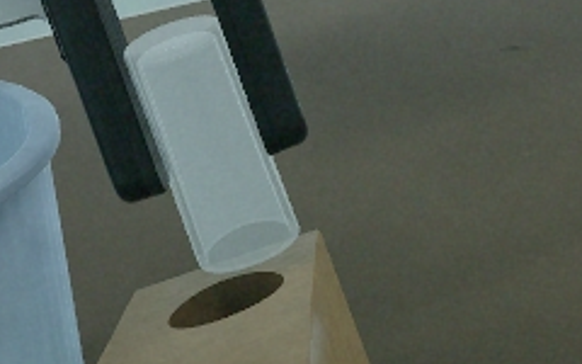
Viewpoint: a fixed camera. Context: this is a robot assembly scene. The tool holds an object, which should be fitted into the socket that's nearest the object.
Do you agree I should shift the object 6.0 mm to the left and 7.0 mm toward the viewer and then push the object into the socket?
Not yet. Tilt the object's back end 9.7° away from the viewer, pivoting on its leading end. Then make that move, and guide it straight in.
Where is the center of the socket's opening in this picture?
(225, 298)
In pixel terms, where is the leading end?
(248, 244)
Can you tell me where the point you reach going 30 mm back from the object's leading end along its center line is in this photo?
(180, 62)
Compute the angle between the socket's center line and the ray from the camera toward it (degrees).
73.1°
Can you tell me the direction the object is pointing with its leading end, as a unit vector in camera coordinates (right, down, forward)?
[0.31, 0.90, 0.31]
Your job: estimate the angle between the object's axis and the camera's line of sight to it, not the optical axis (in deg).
65.5°
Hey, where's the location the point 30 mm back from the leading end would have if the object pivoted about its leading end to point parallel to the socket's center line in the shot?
(177, 57)
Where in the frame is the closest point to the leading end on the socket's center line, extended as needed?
(215, 271)
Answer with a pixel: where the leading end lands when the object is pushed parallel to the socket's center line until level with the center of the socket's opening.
(258, 270)
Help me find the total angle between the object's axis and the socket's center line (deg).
9.7°
